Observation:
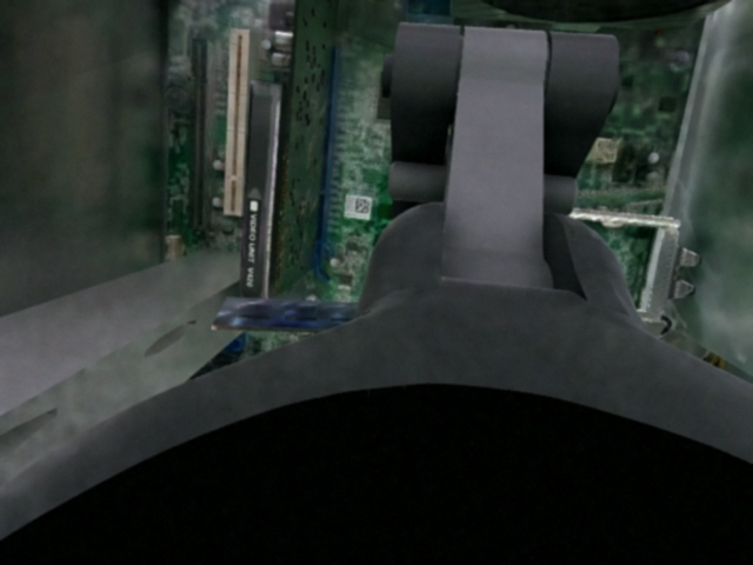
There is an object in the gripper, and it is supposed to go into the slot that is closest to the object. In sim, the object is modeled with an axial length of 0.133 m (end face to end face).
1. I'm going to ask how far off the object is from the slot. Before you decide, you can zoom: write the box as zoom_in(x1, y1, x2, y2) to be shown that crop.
zoom_in(70, 130, 410, 470)
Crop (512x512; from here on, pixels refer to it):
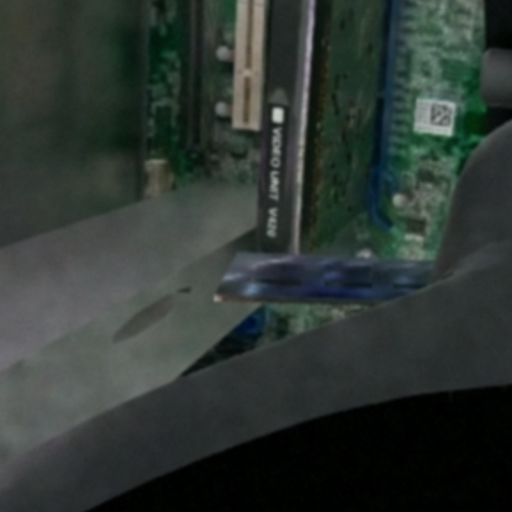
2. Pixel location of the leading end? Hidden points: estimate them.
(226, 274)
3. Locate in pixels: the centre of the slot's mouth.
(155, 312)
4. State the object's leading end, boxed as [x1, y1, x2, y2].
[214, 251, 237, 301]
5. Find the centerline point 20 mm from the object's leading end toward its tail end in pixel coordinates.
(327, 278)
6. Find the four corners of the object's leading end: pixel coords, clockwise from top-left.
(237, 251), (237, 257), (214, 301), (214, 294)
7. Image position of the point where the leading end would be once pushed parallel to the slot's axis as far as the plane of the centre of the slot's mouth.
(164, 266)
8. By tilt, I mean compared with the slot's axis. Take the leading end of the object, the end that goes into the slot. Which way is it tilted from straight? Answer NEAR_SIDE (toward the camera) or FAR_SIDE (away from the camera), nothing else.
NEAR_SIDE
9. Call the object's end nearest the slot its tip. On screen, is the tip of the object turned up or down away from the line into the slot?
down
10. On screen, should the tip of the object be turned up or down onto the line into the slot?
up
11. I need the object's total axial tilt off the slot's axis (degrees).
14
